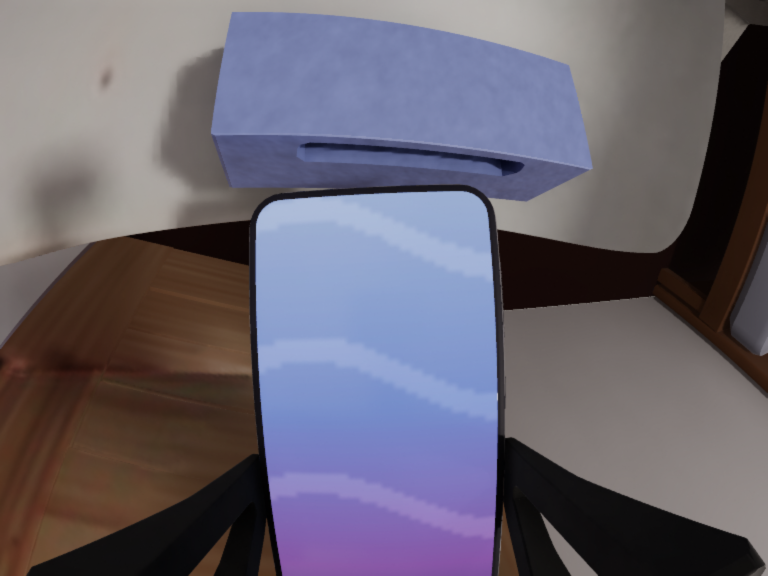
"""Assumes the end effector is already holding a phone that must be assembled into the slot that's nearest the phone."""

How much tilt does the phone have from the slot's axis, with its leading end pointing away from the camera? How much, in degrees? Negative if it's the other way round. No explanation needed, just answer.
0

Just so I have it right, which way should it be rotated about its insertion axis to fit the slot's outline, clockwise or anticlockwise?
Clockwise

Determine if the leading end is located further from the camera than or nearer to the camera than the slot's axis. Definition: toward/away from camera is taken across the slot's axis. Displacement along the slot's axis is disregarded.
nearer

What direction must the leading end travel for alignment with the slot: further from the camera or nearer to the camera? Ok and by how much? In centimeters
further, 0.88 cm

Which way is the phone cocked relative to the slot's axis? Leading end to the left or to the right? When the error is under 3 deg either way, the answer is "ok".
ok
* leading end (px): (371, 188)
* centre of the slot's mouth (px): (418, 159)
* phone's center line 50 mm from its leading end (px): (377, 367)
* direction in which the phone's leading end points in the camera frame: [-0.04, -1.00, 0.08]
